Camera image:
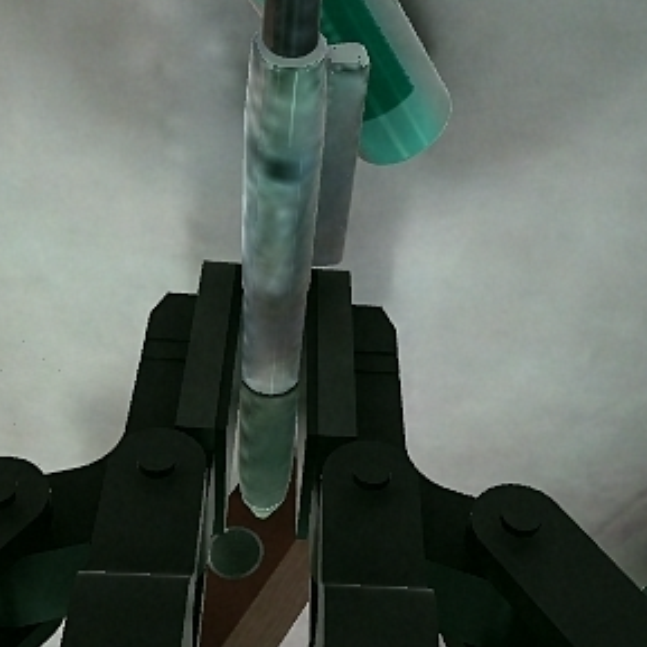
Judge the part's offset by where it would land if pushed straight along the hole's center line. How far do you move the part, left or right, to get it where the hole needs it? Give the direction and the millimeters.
7.2 mm left
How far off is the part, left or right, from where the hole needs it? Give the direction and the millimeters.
7.2 mm right
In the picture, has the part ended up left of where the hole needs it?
No
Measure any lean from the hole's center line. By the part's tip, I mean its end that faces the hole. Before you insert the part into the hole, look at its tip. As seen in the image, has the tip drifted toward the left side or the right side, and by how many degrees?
The left side, 5 degrees
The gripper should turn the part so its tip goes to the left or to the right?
So the tip goes to the right.
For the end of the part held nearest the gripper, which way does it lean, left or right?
right
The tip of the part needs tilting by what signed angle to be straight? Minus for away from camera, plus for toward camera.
+2°
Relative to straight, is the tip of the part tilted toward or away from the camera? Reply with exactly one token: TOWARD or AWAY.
AWAY
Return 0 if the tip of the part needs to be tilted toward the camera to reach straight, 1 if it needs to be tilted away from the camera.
0
